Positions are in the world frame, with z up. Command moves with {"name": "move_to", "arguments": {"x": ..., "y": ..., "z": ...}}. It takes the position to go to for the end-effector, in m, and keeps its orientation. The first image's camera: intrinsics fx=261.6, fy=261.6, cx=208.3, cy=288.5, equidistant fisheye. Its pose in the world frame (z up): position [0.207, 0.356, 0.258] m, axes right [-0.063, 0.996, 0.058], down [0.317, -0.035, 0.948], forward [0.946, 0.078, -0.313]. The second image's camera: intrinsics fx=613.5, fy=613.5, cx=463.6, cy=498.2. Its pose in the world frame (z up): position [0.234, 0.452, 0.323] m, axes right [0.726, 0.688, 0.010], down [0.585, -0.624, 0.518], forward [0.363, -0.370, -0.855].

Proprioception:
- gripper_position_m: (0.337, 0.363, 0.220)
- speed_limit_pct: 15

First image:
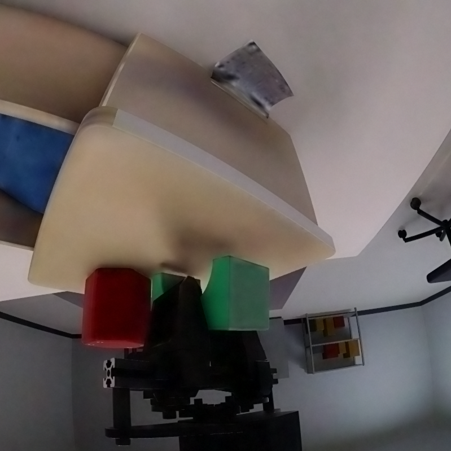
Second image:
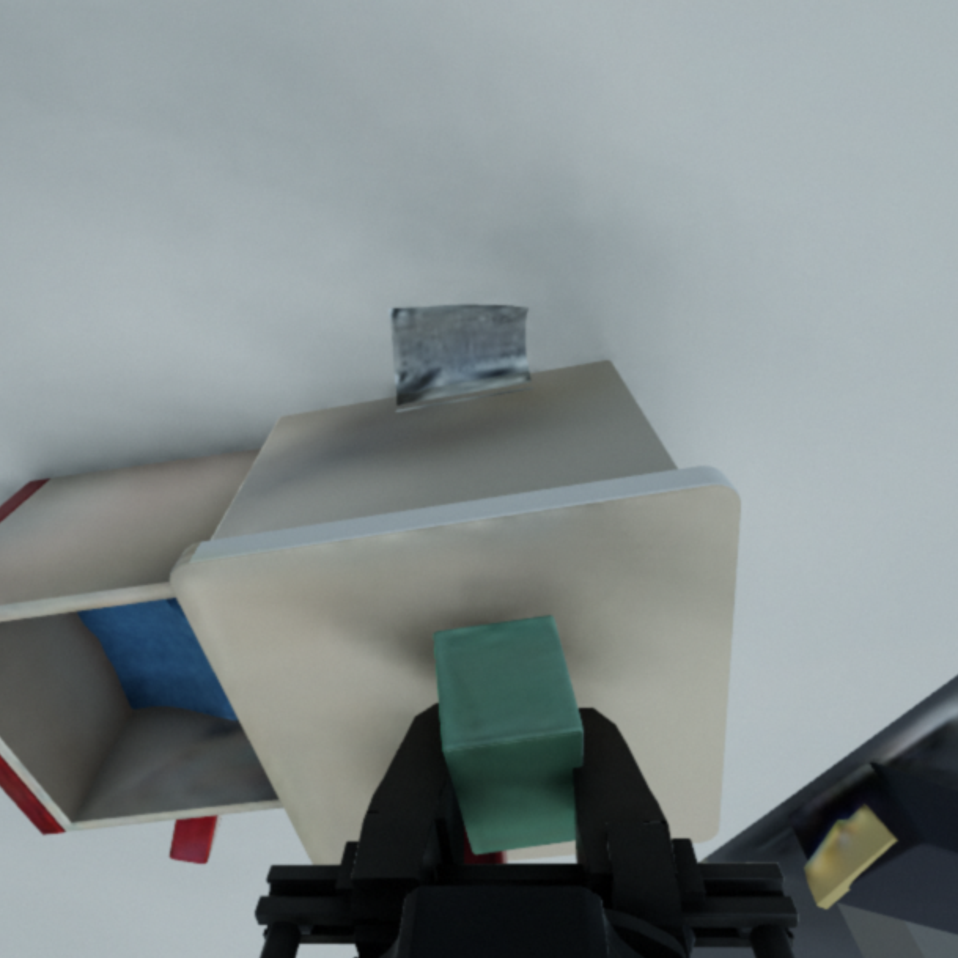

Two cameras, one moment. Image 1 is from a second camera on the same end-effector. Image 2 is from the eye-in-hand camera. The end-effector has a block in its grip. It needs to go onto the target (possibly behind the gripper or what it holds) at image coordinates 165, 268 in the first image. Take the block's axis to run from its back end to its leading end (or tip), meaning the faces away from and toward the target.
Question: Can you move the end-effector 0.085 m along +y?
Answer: {"name": "move_to", "arguments": {"x": 0.337, "y": 0.448, "z": 0.220}}
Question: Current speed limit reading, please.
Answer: 15%
